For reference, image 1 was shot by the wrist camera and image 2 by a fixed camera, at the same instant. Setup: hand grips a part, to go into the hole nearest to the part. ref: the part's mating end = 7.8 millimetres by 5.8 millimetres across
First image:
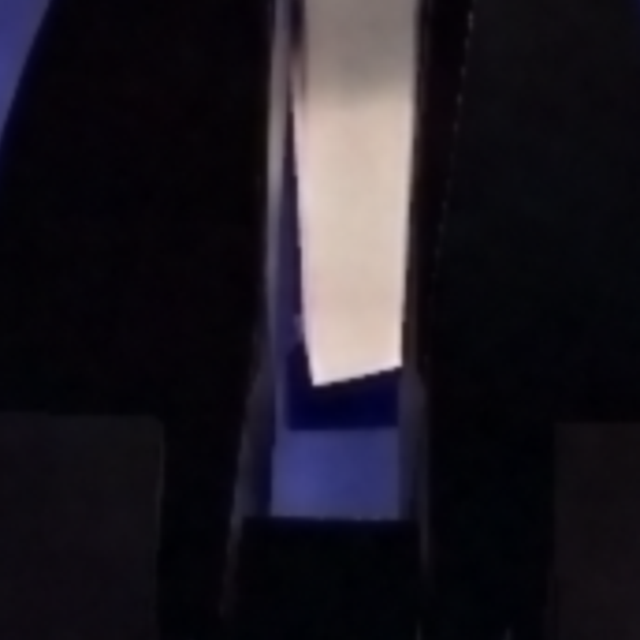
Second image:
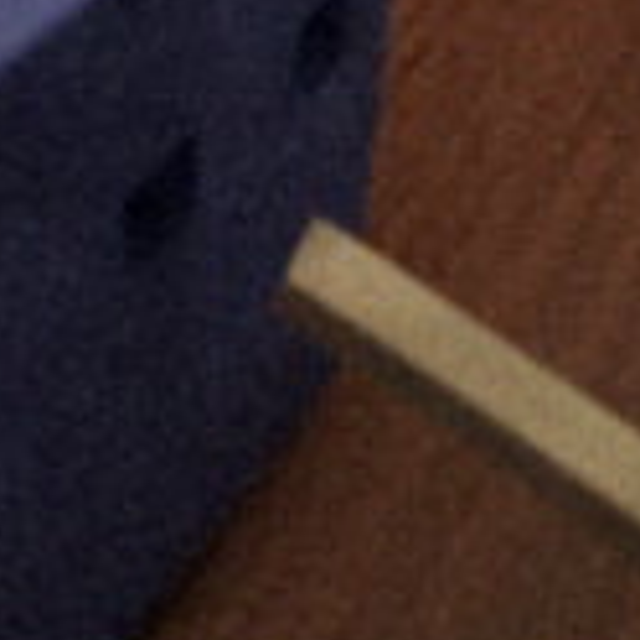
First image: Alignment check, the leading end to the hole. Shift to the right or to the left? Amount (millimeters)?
0 mm
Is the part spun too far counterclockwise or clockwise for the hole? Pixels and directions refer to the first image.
Counterclockwise
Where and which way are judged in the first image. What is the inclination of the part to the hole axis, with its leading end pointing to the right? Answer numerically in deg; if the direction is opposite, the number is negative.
+1
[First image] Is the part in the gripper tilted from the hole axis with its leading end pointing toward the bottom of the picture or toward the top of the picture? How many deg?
Down, 14°
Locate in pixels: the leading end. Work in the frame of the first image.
(351, 350)
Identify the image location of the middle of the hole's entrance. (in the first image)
(351, 371)
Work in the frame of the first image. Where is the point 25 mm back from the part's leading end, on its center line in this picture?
(348, 221)
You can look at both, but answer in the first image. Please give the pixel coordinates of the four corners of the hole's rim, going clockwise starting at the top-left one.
(281, 315), (417, 312), (421, 427), (283, 431)
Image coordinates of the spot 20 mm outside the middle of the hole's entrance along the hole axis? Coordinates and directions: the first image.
(350, 336)
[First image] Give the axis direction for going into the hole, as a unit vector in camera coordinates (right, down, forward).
[-0.06, 0.17, 0.98]
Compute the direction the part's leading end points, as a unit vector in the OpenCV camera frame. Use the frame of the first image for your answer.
[-0.04, 0.40, 0.91]
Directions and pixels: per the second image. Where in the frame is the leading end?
(287, 259)
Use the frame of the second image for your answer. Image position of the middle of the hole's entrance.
(162, 207)
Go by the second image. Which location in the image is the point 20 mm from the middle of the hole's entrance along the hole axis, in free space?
(362, 290)
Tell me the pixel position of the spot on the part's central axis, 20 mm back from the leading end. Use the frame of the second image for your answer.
(483, 386)
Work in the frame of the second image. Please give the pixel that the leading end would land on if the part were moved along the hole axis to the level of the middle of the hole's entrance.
(161, 207)
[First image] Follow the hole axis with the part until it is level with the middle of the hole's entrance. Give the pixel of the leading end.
(351, 372)
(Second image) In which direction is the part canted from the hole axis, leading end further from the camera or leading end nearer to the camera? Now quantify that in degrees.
Nearer, 9°
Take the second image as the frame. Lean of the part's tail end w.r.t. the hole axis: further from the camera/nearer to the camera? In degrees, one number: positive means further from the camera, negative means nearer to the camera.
+9
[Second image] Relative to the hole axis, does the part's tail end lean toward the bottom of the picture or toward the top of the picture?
Down
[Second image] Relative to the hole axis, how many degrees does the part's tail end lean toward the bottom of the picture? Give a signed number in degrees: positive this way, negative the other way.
+10
